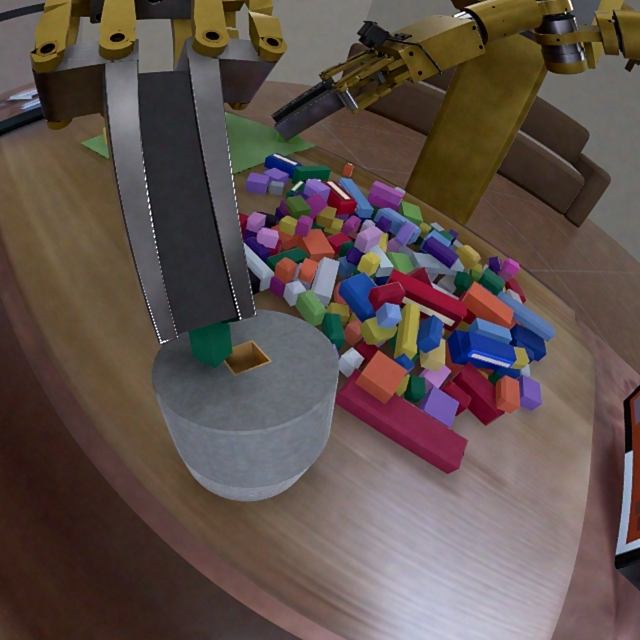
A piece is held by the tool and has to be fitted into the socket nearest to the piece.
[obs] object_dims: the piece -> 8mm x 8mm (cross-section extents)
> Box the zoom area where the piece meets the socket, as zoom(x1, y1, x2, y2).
zoom(140, 270, 310, 440)
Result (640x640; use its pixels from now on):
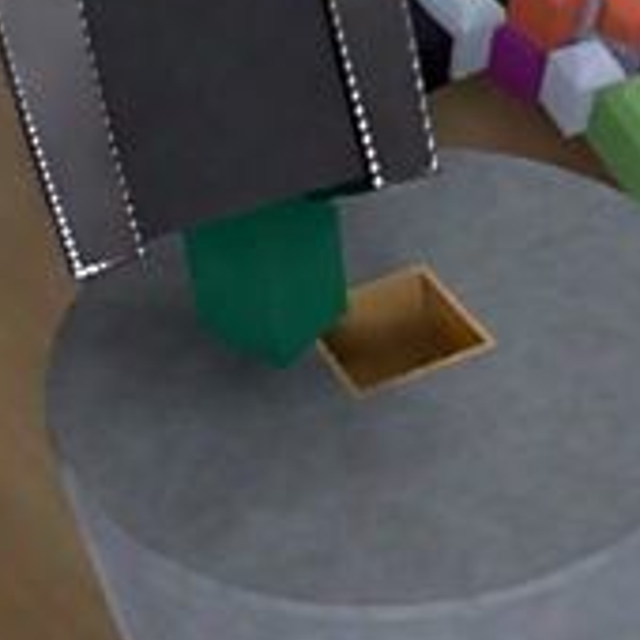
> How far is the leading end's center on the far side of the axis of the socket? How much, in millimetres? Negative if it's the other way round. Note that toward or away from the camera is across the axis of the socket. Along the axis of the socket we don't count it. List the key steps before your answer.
Leading end at (276, 322), socket at (391, 327)
Gap along the axis ≈ 2.3 mm
Pushed straight in, it lands at (279, 345)
Its miss has a component of 5.7 px toward the camera
Scale that way ≈ 8.31 px/mm
Offset = 5.7 / 8.31 = 0.7 mm
Answer: -0.7
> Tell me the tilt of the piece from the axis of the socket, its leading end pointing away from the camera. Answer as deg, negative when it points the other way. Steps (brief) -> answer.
If it were straight, the piece would be seen about 52° from end-on
It's seen about 52° from end-on
Its tail end leans 52 - 52 = 0°
Answer: 0
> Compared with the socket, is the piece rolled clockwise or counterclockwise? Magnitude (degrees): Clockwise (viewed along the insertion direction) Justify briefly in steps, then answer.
Across its leading end, its midline runs from (241, 351) to (308, 294)
Matched to the socket, that would run from (227, 339) to (323, 304)
So it's rolled about 28° counterclockwise
Answer: 28° counterclockwise
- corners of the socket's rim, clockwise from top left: (299, 311), (420, 269), (487, 342), (359, 392)
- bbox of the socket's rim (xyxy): [299, 269, 487, 392]
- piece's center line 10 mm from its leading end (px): (258, 210)
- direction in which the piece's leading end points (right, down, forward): [-0.06, 0.84, 0.54]
